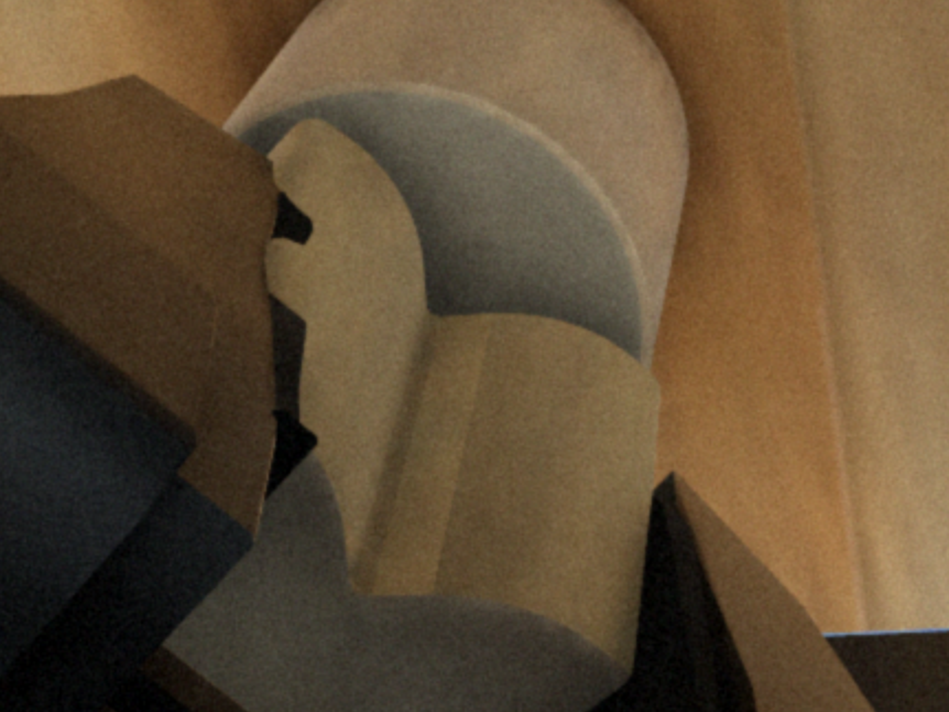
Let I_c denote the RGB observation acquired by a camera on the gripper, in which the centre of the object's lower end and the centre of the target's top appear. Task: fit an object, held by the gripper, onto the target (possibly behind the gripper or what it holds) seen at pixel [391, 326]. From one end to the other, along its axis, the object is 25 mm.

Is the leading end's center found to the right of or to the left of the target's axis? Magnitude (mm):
0 mm
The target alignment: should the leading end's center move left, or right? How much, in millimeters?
0 mm
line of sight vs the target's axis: 27°
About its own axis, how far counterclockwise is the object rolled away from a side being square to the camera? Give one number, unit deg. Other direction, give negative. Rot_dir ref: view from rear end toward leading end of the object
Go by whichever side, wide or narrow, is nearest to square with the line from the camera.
-23
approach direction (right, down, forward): [0.28, -0.42, 0.87]
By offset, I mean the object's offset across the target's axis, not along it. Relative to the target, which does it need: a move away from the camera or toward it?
toward
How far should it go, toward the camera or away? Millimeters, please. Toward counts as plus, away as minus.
+2 mm
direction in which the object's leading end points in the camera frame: [0.23, -0.49, 0.84]
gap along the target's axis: 6 mm
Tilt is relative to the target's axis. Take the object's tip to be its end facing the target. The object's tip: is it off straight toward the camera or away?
Toward, by 3°.
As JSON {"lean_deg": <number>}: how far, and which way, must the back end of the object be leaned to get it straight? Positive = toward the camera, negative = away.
{"lean_deg": 3}
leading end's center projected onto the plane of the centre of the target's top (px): (372, 350)
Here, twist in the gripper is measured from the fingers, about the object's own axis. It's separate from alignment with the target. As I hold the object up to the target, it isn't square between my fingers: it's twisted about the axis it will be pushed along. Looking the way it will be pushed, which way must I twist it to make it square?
Clockwise
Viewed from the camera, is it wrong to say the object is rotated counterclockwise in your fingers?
No
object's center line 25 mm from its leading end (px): (262, 679)
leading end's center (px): (351, 394)
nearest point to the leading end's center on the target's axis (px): (371, 370)
